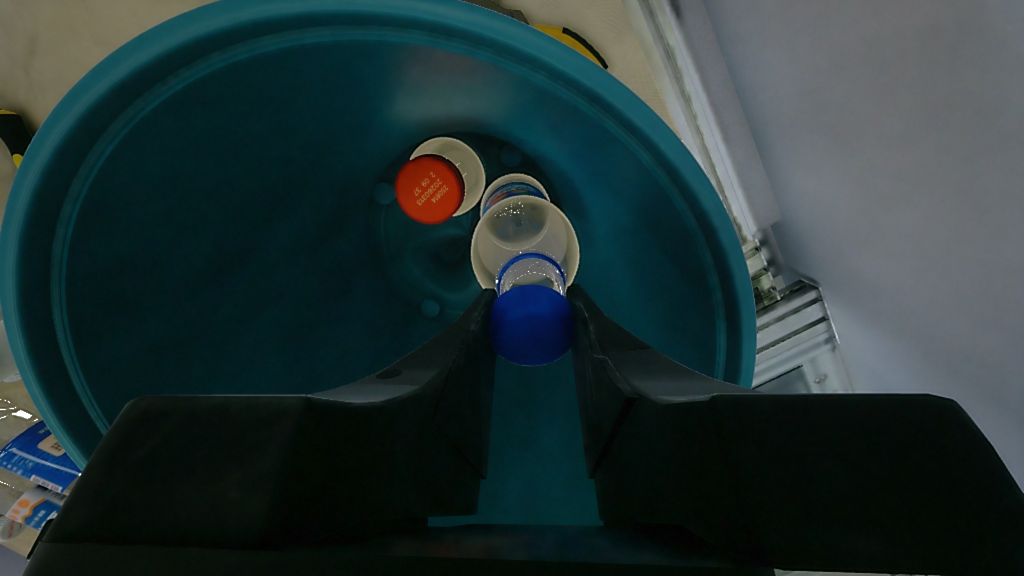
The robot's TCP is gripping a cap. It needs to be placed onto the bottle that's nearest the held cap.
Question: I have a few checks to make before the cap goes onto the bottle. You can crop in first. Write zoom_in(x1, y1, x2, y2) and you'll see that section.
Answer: zoom_in(450, 210, 580, 340)
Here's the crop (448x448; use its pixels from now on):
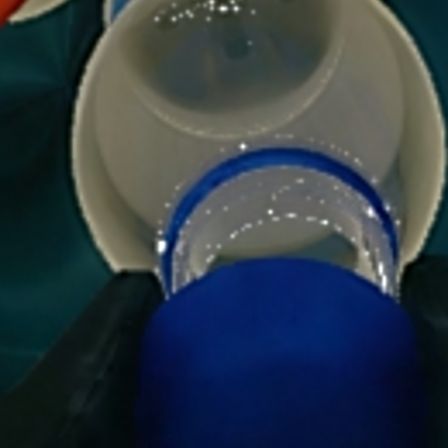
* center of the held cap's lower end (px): (279, 364)
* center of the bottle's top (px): (288, 304)
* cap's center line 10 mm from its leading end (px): (281, 432)
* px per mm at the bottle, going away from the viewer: 7.6
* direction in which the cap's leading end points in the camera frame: [0.02, -0.63, 0.77]
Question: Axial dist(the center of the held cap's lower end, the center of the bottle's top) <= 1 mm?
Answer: no
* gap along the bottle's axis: 14.7 mm
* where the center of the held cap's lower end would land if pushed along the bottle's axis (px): (269, 309)
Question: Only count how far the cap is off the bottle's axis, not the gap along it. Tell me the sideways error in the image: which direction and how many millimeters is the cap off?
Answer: Left, 2.3 mm
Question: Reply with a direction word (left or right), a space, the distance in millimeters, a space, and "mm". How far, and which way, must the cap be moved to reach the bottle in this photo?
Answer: right 2.3 mm
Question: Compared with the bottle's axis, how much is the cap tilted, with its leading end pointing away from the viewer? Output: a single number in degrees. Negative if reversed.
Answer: -16
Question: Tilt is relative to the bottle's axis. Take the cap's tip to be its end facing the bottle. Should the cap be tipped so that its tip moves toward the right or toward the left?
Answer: Its tip should move toward the left.
